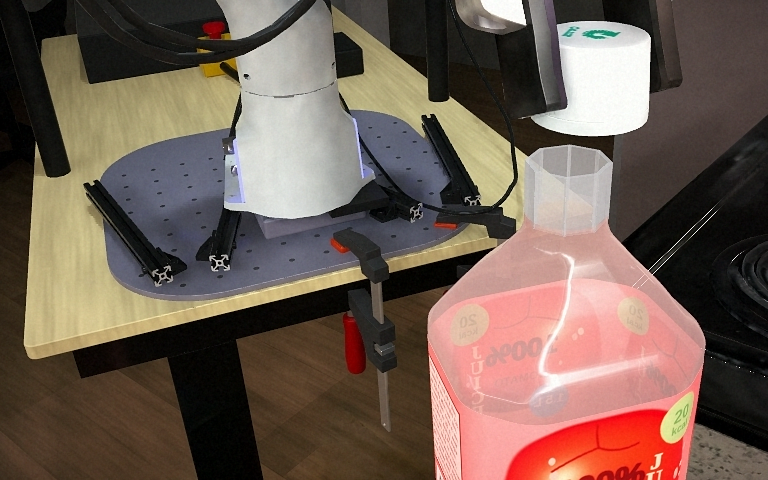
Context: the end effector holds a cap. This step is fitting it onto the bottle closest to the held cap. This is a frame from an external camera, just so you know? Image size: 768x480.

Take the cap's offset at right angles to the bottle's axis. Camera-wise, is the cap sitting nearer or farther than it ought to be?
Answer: nearer
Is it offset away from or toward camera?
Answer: Toward
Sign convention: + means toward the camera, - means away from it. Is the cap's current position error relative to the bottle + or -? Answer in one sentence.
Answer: The error is +.
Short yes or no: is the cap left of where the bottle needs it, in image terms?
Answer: No
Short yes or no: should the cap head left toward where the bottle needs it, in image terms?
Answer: Yes
